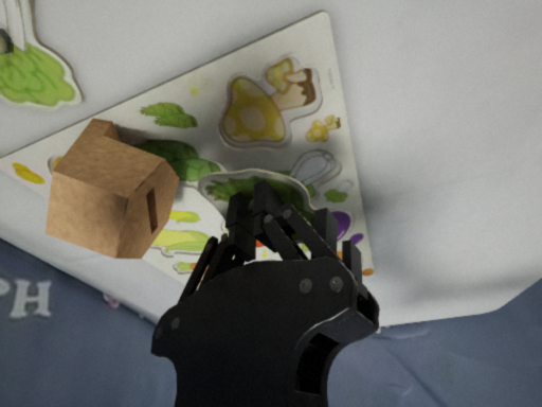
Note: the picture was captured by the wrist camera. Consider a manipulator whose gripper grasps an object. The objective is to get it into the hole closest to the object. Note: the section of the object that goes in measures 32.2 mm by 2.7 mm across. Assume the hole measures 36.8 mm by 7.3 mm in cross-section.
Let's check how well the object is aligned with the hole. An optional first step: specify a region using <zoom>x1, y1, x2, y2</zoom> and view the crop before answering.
<zoom>120, 50, 340, 270</zoom>
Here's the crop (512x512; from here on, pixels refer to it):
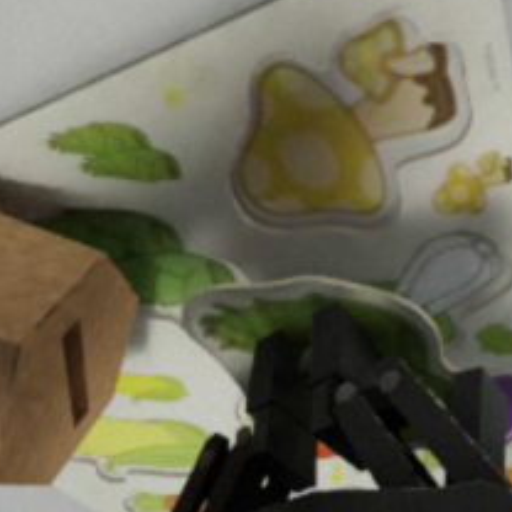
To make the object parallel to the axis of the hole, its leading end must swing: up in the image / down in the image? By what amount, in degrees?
1° down
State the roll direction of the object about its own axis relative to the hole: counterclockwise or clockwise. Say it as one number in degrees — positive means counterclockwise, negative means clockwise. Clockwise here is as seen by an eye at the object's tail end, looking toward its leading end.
-14
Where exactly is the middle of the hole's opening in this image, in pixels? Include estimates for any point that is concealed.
[77, 377]
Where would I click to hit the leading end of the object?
[183, 309]
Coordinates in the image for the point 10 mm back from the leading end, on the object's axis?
[221, 324]
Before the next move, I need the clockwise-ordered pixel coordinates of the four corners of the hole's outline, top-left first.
[80, 316], [89, 409], [74, 429], [61, 337]
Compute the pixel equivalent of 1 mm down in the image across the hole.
4.1
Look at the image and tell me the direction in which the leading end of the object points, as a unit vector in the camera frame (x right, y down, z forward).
[-0.93, -0.37, 0.02]
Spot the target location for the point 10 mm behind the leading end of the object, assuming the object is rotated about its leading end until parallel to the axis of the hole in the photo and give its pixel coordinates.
[221, 324]
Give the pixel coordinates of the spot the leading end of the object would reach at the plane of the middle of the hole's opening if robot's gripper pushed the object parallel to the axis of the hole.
[109, 282]
